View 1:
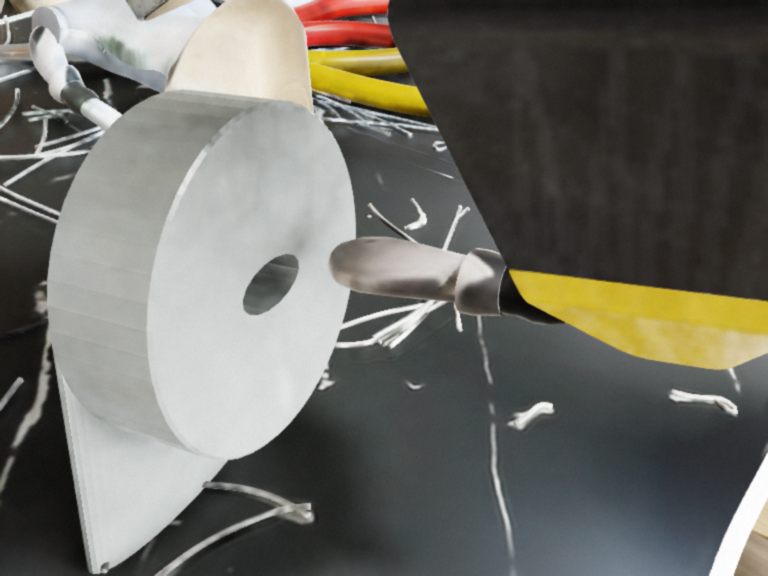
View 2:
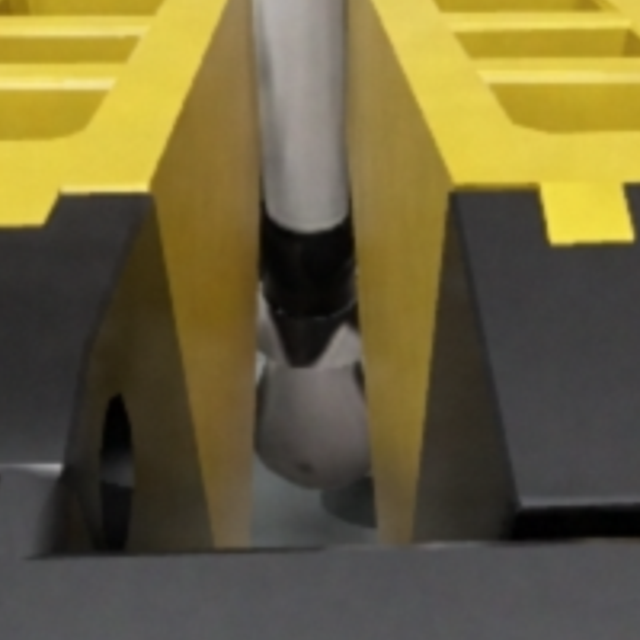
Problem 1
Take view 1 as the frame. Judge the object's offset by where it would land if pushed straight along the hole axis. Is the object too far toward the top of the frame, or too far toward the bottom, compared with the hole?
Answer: Too far toward the top
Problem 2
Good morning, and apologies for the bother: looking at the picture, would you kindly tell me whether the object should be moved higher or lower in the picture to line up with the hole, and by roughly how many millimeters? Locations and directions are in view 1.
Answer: Lower, by 7.3 mm
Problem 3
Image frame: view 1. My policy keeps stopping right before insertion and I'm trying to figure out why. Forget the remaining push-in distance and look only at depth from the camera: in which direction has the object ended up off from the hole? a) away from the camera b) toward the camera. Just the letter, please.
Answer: a
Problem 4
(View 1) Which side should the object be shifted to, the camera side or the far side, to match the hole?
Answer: The camera side, 6.6 mm.
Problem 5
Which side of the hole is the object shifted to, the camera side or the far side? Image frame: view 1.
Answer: The far side, 6.6 mm.
